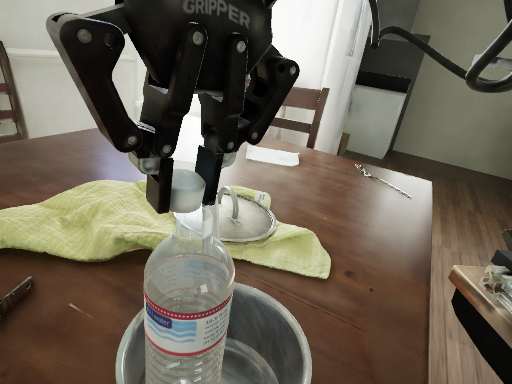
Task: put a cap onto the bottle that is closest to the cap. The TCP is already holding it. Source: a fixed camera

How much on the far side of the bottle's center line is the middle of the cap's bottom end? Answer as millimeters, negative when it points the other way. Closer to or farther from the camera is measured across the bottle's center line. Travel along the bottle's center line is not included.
+8.0
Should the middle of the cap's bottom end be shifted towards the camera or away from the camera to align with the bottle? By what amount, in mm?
8.0 mm towards
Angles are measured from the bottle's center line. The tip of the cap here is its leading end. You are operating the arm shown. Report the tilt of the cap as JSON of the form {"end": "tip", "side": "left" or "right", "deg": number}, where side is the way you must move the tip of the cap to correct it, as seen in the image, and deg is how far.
{"end": "tip", "side": "right", "deg": 7}
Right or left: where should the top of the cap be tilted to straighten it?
left
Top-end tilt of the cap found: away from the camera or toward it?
The top end is tilted 8° toward the camera.
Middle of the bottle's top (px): [194, 214]
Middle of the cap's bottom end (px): [179, 199]
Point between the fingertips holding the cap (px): [181, 203]
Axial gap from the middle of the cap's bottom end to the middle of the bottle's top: 6.1 mm
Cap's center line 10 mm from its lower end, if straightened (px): [180, 186]
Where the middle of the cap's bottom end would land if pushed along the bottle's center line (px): [179, 207]
